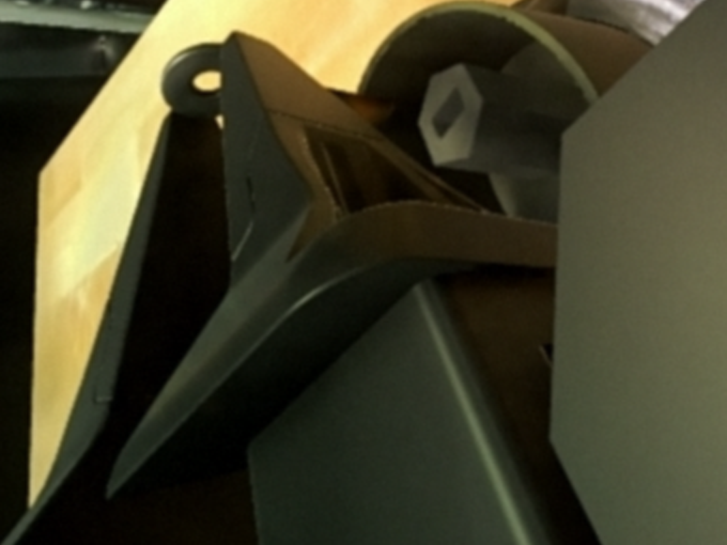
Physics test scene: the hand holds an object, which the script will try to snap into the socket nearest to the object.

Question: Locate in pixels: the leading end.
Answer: [390, 114]

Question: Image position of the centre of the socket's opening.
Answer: [448, 113]

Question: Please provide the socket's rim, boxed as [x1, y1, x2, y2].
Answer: [432, 88, 463, 138]

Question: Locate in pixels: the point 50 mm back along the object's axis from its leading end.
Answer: [189, 78]

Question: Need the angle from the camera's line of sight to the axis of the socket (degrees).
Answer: 52.9°

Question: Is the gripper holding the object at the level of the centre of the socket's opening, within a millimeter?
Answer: No

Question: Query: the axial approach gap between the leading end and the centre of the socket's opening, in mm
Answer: 18.3 mm

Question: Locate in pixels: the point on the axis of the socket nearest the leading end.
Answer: [390, 101]

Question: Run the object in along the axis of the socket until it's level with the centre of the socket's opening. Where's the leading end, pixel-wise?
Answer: [448, 125]

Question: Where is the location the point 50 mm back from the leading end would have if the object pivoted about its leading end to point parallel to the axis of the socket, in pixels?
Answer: [189, 77]

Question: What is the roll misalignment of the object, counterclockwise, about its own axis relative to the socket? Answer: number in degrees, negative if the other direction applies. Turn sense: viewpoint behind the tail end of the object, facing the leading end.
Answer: +3.7
